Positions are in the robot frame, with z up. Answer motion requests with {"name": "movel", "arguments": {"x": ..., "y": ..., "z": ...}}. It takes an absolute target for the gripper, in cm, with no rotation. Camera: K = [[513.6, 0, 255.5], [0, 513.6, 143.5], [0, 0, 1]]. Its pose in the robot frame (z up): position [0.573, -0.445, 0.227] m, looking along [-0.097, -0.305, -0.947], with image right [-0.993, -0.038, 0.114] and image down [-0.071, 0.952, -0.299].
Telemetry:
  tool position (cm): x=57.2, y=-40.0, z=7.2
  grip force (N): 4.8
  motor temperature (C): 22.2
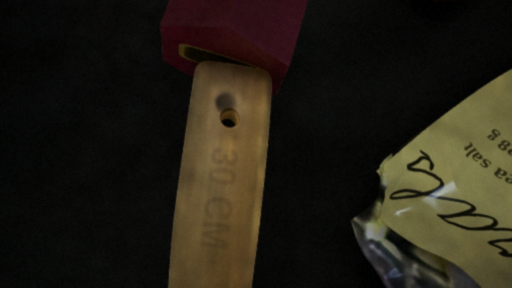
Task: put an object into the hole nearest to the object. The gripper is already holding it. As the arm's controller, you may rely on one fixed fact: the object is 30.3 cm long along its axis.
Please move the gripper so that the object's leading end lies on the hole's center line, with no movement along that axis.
{"name": "movel", "arguments": {"x": 57.6, "y": -40.1, "z": 7.0}}
